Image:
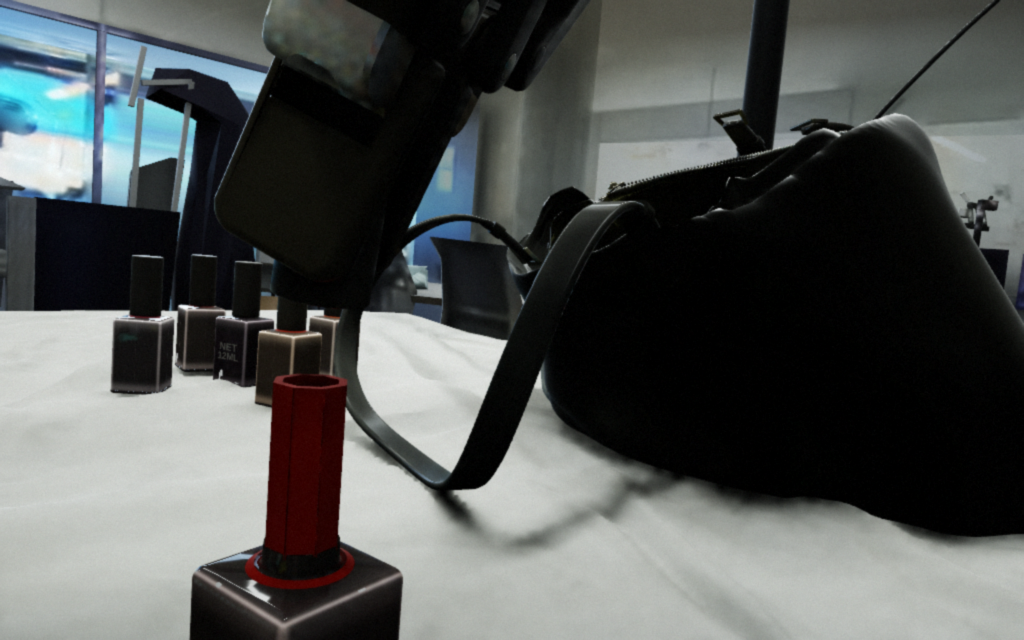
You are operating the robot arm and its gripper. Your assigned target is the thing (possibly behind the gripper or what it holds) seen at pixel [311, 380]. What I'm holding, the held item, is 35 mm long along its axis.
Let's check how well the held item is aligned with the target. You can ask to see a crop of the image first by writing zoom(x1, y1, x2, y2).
zoom(230, 240, 390, 400)
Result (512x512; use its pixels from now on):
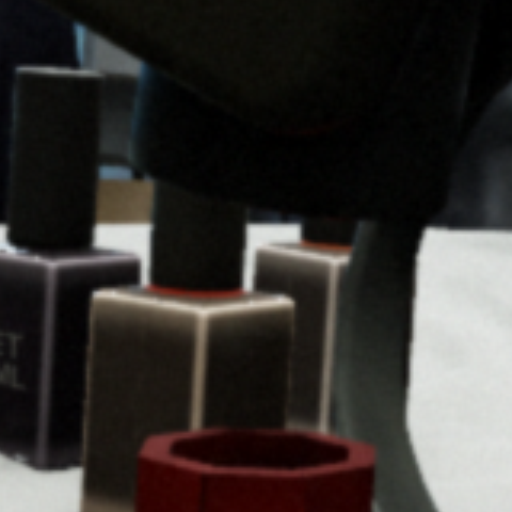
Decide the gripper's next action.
Swing the held item's upper end 5.0° left and 6.0° away from the camera, pivoting on its leading end. Shift the held item 0.39 cm towards the camera. Then slide it straight on.
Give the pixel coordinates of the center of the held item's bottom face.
[289, 184]
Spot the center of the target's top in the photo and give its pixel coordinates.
[259, 449]
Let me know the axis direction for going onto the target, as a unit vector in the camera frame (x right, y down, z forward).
[-0.09, 0.99, 0.09]
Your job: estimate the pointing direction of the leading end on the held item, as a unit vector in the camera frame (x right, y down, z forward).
[-0.20, 0.96, 0.17]
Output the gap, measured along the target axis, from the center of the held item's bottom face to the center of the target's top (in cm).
1.39
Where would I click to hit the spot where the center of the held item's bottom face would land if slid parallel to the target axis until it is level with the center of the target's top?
[272, 436]
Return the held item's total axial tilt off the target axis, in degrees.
7.8
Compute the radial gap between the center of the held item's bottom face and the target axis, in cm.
0.39
